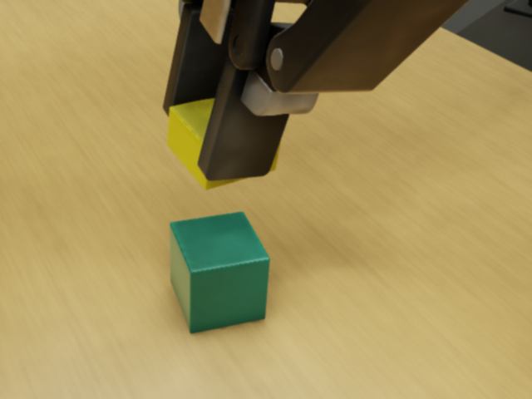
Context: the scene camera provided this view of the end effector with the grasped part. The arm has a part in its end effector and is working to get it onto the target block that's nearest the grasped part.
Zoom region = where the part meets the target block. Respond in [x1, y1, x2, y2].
[90, 90, 350, 350]
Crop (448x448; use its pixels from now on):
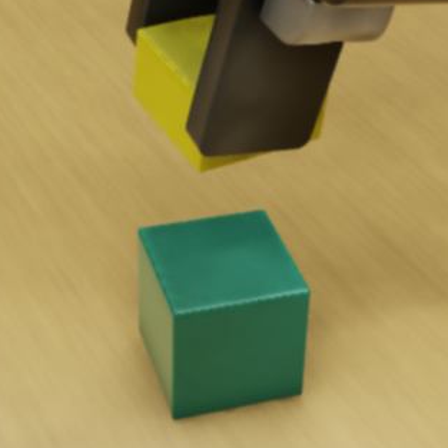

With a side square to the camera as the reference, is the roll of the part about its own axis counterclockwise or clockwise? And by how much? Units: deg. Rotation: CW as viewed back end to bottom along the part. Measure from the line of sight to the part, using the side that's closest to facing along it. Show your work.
Across its bottom, its midline runs from (164, 134) to (284, 102)
Square to the camera, that would run from (156, 108) to (295, 126)
So it's rolled about 35° counterclockwise
=> counterclockwise, 35°

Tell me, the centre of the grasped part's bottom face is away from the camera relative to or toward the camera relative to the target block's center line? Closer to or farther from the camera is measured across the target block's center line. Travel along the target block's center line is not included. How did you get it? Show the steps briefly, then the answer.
Bottom at (225, 117), target block at (221, 257)
Gap along the axis ≈ 30.8 mm
Pushed straight on, it lands at (221, 251)
Its miss has a component of 6.7 px away from the camera
Scale that way ≈ 2.99 px/mm
Offset = 6.7 / 2.99 = 2.2 mm
=> away

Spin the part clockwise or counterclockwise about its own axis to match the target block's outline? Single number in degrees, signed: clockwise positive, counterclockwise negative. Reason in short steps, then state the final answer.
Across its bottom, its midline runs from (164, 134) to (284, 102)
Matched to the target block, that would run from (157, 123) to (291, 111)
So it's rolled about 14° counterclockwise
=> 14

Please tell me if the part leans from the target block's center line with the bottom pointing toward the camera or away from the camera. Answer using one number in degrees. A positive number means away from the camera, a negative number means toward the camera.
6

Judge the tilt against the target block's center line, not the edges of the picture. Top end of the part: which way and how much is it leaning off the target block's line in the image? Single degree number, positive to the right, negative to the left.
4°

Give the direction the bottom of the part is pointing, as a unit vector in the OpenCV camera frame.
[-0.14, 0.77, 0.63]

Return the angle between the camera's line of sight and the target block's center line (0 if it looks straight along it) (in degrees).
53°
